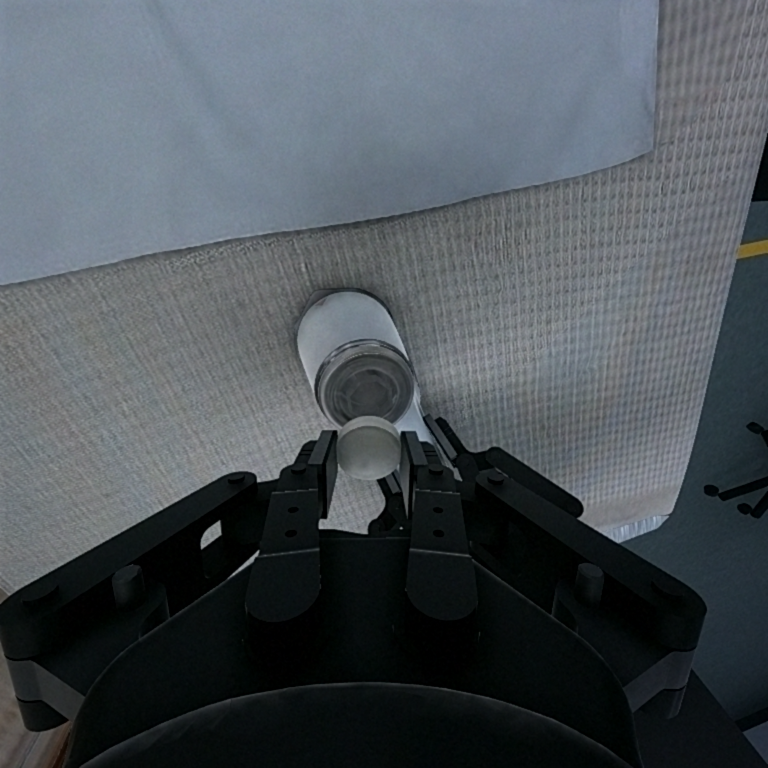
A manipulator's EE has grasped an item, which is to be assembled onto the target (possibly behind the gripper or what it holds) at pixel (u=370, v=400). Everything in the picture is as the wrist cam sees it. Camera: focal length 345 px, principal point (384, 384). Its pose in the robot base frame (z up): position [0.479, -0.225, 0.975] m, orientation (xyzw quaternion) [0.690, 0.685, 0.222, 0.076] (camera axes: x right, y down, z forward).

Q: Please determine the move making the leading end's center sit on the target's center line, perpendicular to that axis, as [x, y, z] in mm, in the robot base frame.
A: [-11.2, 4.4, 0.0]

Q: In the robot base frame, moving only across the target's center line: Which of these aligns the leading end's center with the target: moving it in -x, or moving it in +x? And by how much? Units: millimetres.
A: 11.2 mm -x

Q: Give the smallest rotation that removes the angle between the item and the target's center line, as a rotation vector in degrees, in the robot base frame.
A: [-10, -1, 0]

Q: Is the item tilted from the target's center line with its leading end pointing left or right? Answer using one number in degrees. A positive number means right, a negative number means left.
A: 10

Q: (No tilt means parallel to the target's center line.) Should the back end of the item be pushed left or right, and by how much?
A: Right, 10°

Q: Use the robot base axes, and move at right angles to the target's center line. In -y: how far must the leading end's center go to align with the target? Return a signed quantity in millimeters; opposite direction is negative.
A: -4.4

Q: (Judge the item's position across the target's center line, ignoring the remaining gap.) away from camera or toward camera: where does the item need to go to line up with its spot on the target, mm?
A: toward camera, 9.5 mm

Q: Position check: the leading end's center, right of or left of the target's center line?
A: left

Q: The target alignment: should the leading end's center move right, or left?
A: right
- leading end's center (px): (368, 443)
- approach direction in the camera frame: [-0.20, -0.41, 0.89]
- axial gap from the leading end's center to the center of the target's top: 22.5 mm
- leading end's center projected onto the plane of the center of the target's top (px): (361, 419)
